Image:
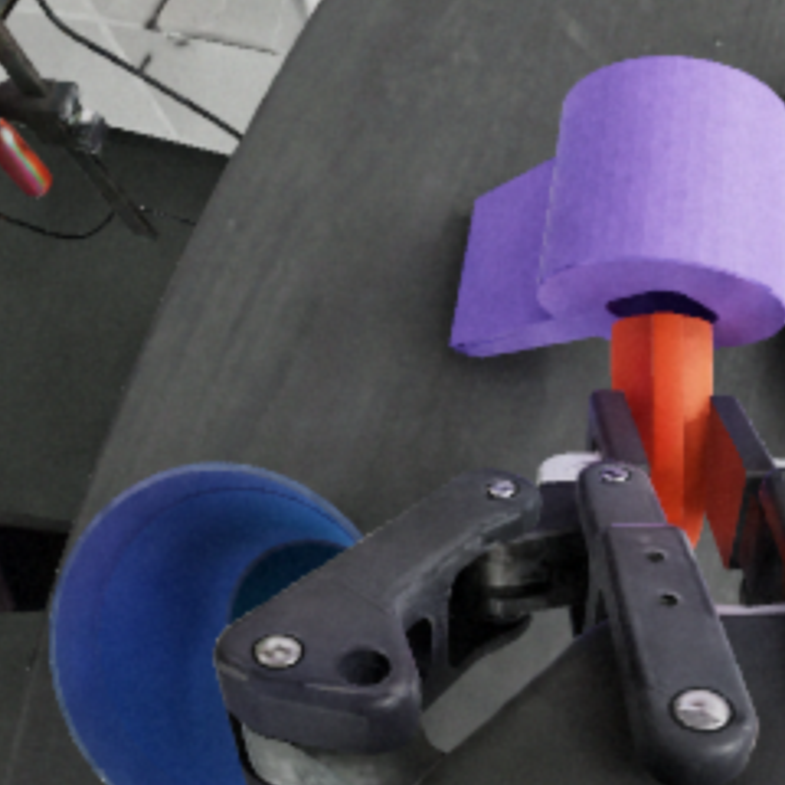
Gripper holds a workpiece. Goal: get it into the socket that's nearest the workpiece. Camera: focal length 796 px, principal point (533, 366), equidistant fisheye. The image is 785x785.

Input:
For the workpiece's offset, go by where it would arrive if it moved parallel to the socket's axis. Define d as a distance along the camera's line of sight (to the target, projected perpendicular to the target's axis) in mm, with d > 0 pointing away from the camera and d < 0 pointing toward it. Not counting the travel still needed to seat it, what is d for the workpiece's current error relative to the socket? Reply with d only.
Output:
5
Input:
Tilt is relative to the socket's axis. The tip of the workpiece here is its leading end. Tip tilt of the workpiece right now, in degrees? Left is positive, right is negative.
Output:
+6°
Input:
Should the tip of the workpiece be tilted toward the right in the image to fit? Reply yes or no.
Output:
yes
